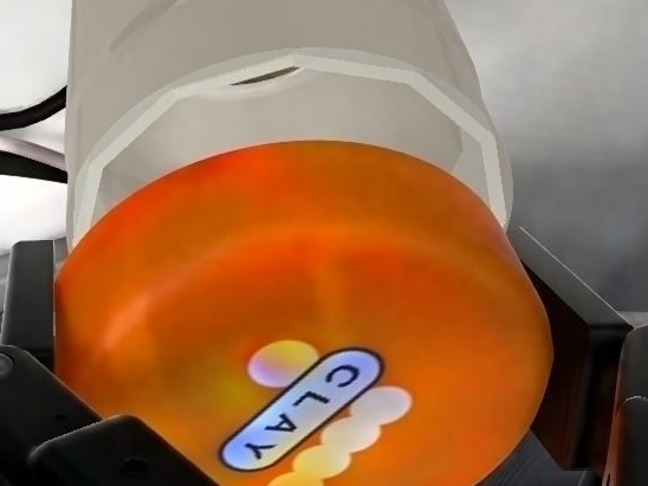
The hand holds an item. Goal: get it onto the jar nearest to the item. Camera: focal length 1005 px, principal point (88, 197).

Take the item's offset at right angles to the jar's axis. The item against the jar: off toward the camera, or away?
away

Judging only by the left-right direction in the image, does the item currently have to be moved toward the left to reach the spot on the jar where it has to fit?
No

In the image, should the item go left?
No

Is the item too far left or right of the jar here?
left

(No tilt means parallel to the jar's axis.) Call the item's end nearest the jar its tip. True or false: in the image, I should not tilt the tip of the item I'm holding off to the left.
True
